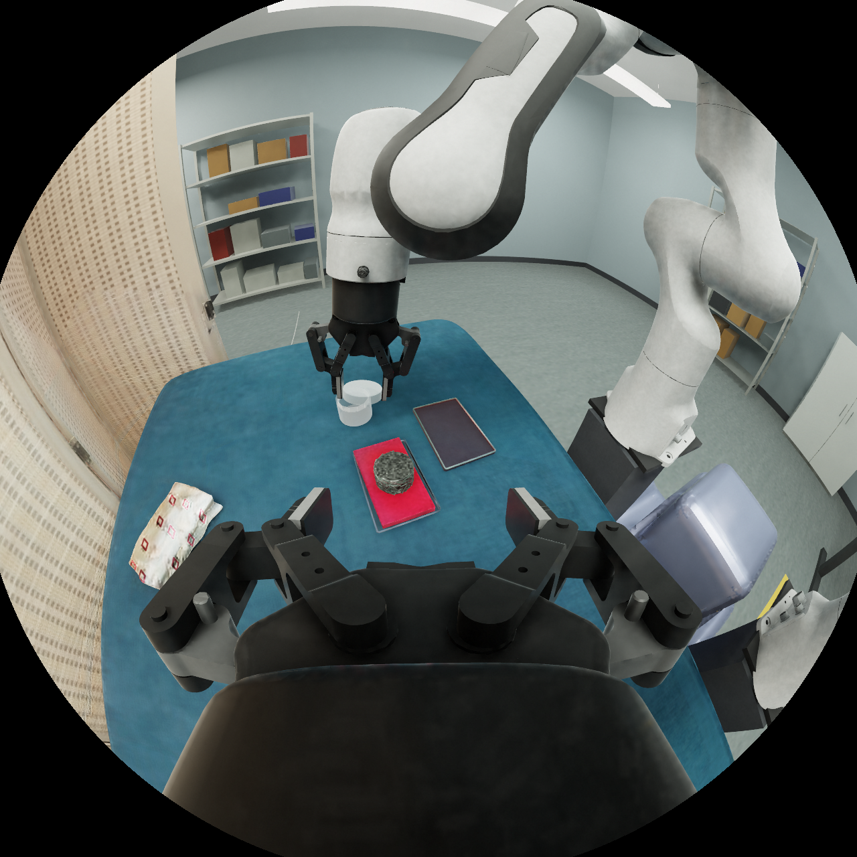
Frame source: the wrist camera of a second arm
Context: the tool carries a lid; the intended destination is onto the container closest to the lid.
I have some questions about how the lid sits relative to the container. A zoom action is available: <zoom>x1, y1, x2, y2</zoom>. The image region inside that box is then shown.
<zoom>310, 350, 410, 450</zoom>
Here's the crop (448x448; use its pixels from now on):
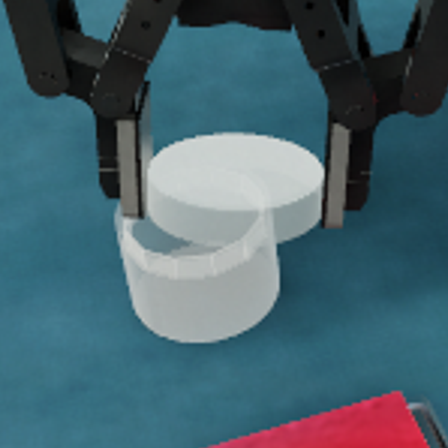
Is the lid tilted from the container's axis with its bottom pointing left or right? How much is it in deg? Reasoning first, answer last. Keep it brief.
Bottom at (235, 205)
10 mm back along its center line: (235, 175)
If it were straight, that would be at (231, 179)
The difference has a component of 4.8 px right
At about 3.3 px/mm, that's 4.8 / 3.3 = 1.5 mm
Its upper end leans asin(1.5 / 10) = 9° that way, so its bottom points left
So: 9 degrees left
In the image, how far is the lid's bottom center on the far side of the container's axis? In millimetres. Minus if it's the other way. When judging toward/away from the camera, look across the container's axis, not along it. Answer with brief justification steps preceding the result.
Bottom at (235, 205), container at (193, 211)
Gap along the axis ≈ 17.1 mm
Pushed straight on, it lands at (241, 246)
Its miss has a component of 42.4 px to the near side
Scale that way ≈ 2.01 px/mm
Offset = 42.4 / 2.01 = 21.1 mm
So: -21.1
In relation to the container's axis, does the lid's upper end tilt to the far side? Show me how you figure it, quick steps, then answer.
If it were straight, the lid would be seen about 51° from end-on
It's seen about 63° from end-on
Its upper end leans 63 - 51 = 12° to the far side, so its bottom points to the near side
So: yes
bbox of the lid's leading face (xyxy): [147, 167, 322, 247]
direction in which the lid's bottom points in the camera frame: [-0.12, 0.84, 0.53]
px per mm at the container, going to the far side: 1.9
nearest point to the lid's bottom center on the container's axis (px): (186, 170)
